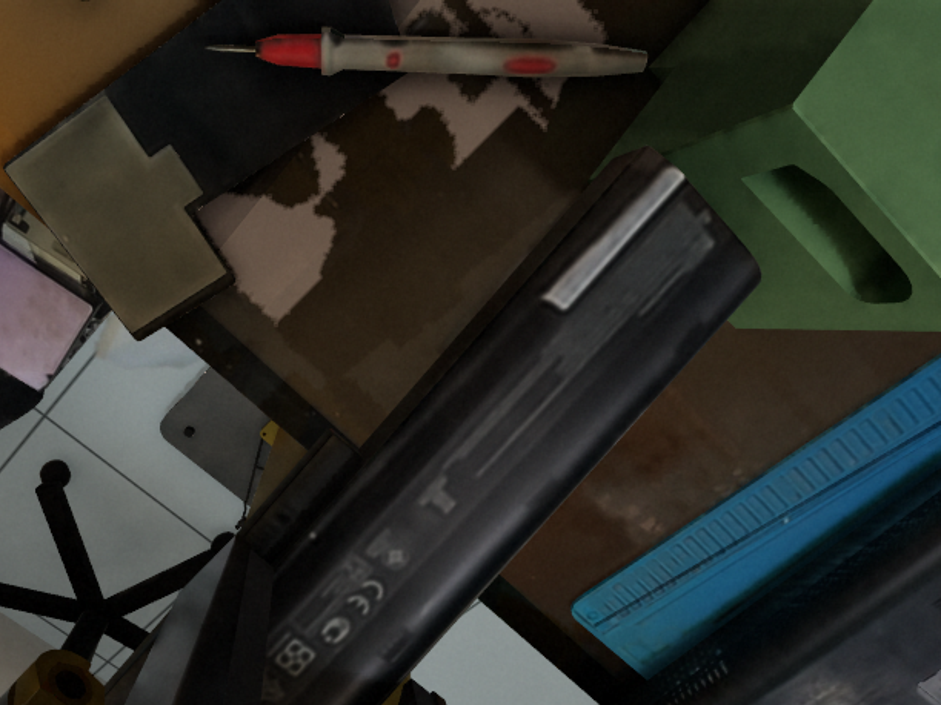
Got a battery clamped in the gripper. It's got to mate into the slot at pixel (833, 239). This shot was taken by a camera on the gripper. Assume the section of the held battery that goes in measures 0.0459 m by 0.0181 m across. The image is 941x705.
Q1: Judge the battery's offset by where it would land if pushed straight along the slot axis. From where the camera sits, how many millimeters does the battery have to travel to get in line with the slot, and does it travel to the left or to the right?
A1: 27.6 mm, to the right
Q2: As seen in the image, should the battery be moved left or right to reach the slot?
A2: Right
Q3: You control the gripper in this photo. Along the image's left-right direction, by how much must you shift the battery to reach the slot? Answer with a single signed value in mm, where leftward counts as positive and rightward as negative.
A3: -27.6 mm
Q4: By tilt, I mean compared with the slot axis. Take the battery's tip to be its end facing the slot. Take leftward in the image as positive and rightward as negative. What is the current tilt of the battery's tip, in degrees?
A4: -4°
